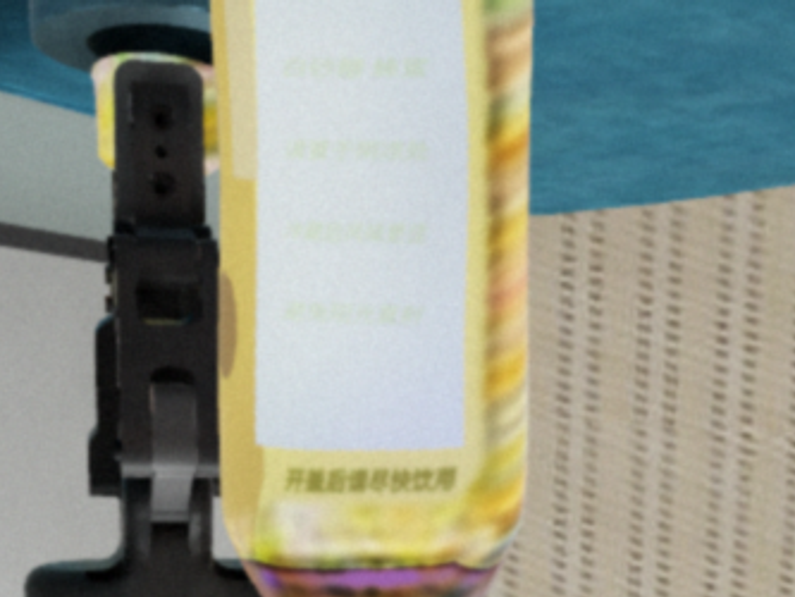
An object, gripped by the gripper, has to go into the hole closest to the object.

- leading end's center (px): (158, 72)
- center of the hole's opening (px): (163, 48)
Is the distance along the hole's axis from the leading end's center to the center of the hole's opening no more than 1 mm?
no
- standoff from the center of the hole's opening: 4 mm
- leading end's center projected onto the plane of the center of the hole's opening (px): (158, 57)
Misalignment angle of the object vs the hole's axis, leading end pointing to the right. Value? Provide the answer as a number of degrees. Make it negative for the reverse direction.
-1
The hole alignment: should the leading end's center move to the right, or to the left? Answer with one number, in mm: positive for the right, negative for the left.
1
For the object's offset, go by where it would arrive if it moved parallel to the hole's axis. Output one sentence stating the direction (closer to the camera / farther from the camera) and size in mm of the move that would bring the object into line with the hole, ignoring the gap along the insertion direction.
Move it 8 mm closer to the camera.
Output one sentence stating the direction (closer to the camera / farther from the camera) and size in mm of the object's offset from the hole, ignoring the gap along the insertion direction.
The object is 8 mm farther from the camera.
